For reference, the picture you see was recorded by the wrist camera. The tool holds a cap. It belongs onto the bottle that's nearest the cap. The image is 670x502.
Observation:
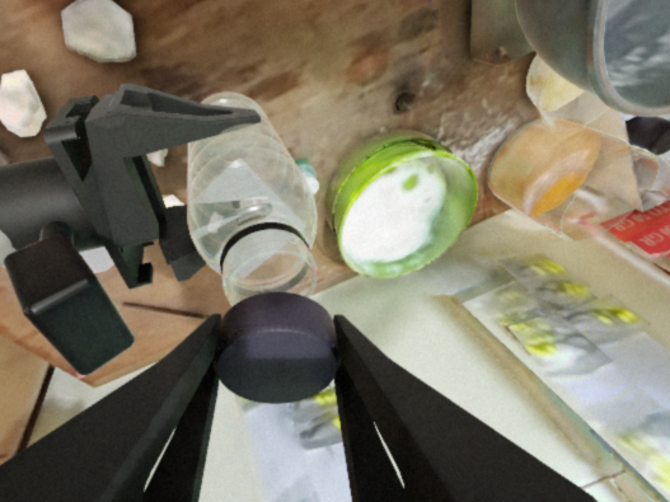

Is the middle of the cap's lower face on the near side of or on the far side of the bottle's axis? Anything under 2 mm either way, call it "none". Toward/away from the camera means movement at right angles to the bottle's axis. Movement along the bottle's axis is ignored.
none
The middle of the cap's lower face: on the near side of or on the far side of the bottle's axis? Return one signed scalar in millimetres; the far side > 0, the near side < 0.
-0.9
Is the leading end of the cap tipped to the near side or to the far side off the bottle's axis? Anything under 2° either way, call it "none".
far side
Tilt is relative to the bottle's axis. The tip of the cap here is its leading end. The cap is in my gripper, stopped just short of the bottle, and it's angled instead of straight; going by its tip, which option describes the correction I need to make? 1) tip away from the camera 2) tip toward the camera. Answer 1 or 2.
2
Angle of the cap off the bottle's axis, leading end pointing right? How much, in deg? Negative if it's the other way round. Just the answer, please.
11
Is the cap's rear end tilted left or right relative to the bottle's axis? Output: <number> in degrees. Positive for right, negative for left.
-11
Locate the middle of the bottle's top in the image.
(273, 286)
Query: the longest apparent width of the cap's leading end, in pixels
116 px
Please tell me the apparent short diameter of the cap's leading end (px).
77 px
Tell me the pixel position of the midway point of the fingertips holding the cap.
(277, 328)
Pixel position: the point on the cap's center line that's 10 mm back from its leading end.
(277, 359)
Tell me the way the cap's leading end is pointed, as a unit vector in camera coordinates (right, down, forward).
[-0.03, -0.57, 0.82]
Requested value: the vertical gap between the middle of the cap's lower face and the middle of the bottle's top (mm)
22.6 mm
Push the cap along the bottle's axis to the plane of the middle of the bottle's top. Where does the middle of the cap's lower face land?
(265, 287)
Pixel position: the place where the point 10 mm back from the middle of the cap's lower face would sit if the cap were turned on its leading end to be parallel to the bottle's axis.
(283, 360)
